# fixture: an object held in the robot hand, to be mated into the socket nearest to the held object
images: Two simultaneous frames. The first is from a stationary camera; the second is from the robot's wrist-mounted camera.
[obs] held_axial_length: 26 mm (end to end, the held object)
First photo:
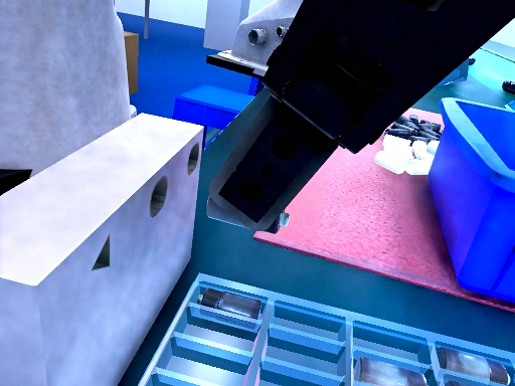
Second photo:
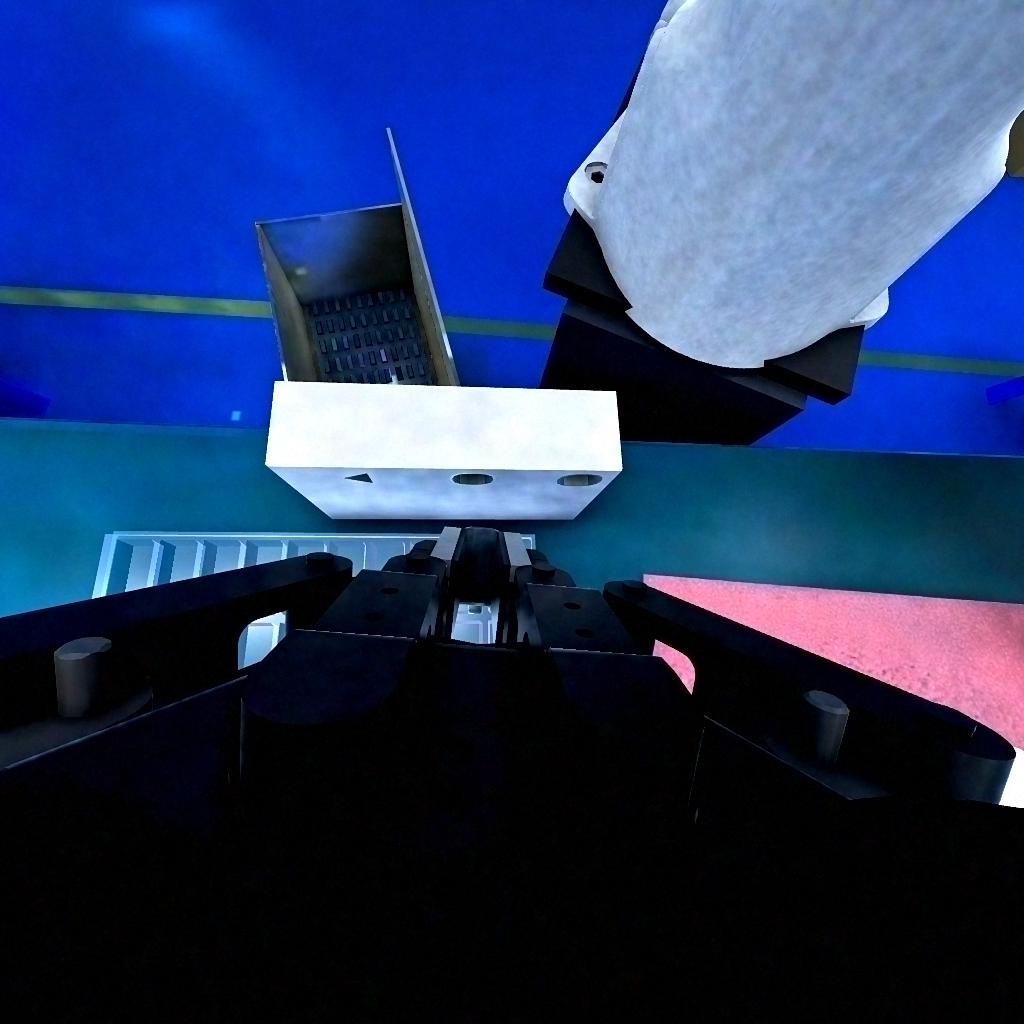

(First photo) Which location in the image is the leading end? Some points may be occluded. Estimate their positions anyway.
[212, 200]
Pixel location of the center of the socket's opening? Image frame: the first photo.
[159, 196]
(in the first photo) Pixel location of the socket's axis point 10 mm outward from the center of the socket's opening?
[187, 202]
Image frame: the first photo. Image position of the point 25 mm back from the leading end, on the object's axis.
[284, 219]
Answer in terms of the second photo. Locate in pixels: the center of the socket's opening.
[472, 479]
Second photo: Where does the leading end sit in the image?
[482, 530]
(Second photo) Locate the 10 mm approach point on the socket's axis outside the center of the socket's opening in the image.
[472, 508]
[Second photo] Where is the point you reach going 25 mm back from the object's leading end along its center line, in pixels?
[474, 609]
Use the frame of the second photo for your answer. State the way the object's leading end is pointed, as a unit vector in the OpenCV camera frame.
[0.07, -0.96, 0.26]
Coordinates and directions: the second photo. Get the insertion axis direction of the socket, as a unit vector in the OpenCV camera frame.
[-0.02, -0.97, 0.24]
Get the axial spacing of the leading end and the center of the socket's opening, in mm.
18 mm
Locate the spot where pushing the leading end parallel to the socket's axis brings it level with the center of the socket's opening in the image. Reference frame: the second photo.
[481, 478]
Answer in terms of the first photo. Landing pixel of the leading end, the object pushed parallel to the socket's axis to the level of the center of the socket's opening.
[162, 188]
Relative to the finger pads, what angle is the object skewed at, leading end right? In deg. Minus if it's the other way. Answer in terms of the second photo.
0
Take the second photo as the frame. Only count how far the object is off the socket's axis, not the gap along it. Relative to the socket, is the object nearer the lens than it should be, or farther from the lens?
Nearer
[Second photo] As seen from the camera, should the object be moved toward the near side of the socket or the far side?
far
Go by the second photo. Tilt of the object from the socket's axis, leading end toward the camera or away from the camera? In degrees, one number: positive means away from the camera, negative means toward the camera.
1
